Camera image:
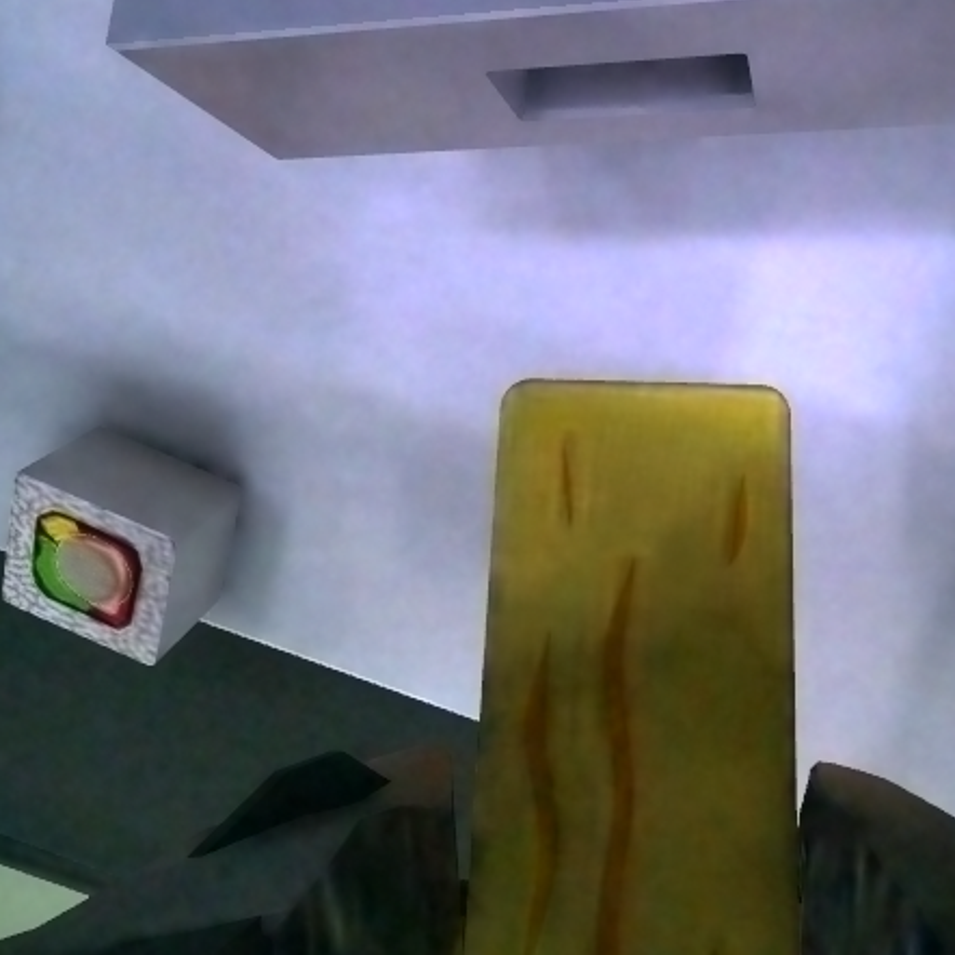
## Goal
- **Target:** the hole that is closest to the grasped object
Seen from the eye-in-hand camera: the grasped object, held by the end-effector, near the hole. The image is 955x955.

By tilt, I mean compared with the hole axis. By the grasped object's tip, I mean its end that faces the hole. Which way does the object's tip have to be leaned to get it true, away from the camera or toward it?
Toward
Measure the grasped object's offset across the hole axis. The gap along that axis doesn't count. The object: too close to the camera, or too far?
Too close
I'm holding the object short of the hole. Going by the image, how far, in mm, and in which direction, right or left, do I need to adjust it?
3 mm, left
